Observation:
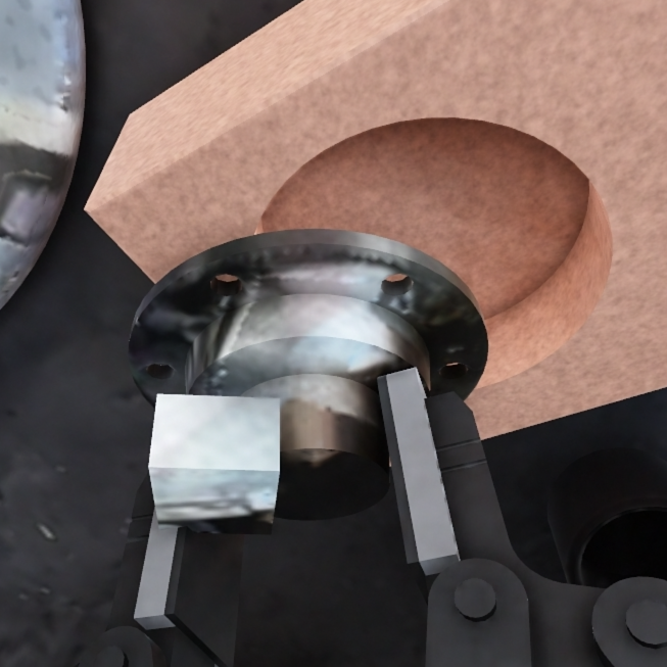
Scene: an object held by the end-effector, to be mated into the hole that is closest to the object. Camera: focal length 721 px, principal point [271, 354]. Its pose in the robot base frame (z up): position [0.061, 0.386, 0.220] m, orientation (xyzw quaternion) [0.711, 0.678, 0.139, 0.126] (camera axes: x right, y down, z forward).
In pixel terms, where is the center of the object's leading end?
[306, 354]
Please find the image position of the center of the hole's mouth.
[423, 280]
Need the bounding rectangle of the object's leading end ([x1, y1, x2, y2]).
[131, 225, 484, 441]
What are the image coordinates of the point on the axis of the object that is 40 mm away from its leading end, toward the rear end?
[312, 544]
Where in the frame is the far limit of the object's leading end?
[313, 441]
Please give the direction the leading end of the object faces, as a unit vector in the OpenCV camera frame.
[0.00, -0.80, 0.60]
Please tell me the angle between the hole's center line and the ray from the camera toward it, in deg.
40 degrees
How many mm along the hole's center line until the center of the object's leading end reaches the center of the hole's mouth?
18.7 mm
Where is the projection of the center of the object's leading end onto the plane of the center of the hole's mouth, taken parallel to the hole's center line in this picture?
[311, 293]
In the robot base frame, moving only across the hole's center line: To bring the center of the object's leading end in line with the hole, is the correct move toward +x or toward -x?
-x
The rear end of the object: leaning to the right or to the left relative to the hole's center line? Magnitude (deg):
Right, 5 degrees
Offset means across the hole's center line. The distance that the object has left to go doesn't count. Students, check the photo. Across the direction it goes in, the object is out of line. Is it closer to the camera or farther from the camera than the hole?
Farther
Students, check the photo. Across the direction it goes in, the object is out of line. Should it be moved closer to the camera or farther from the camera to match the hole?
Closer
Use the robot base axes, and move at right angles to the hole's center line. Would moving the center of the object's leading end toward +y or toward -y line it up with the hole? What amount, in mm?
+y, 23.3 mm
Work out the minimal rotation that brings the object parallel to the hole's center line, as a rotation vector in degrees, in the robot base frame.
[4, -7, -3]
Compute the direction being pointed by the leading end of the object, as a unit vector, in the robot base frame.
[-0.52, 0.05, -0.85]
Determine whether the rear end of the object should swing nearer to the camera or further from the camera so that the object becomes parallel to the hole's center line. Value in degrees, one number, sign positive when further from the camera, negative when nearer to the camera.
-8
